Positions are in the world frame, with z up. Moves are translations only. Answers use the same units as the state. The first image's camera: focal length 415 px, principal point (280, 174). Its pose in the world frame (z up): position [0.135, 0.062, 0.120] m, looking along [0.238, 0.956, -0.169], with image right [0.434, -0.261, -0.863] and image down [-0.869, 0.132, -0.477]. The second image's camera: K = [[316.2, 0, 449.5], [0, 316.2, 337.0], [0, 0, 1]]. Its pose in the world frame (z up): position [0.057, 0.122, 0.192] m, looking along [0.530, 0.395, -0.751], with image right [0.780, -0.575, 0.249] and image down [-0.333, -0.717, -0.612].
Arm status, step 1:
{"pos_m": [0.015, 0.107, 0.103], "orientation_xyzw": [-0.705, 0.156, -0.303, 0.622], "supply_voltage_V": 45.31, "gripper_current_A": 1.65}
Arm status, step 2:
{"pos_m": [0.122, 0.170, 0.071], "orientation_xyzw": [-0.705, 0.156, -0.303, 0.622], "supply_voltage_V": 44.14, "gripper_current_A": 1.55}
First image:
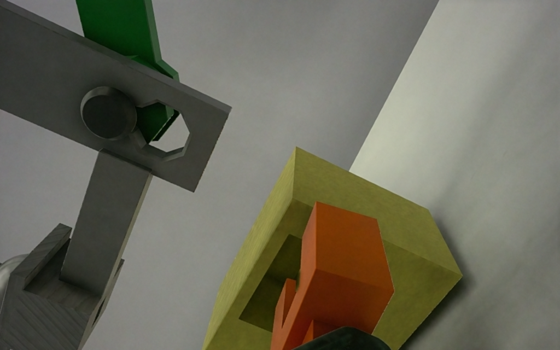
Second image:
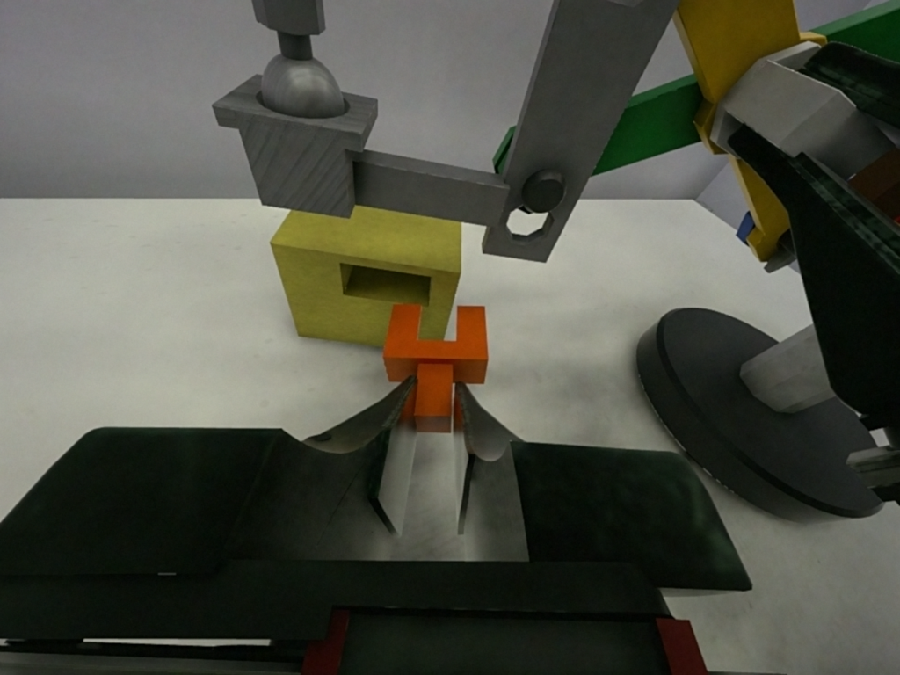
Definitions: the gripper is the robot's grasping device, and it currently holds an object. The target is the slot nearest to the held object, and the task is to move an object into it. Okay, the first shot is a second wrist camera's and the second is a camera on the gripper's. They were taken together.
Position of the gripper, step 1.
[0.015, 0.107, 0.103]
